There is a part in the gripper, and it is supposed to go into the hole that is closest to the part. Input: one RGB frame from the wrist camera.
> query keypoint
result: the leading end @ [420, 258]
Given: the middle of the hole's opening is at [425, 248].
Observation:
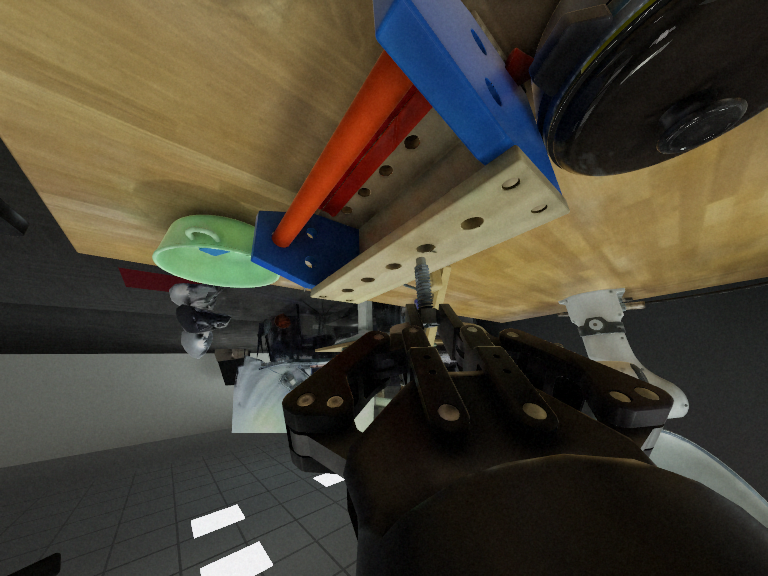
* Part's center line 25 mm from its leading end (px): [423, 289]
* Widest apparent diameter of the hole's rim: 19 px
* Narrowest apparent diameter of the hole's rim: 8 px
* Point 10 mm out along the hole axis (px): [427, 260]
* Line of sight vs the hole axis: 63 degrees
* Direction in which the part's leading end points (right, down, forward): [-0.04, -0.94, 0.33]
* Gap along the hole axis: 8.9 mm
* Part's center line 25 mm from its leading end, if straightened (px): [424, 289]
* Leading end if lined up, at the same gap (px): [426, 259]
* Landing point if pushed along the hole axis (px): [419, 248]
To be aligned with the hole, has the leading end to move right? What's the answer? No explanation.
Yes
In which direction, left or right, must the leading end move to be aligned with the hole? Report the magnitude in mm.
4.7 mm right
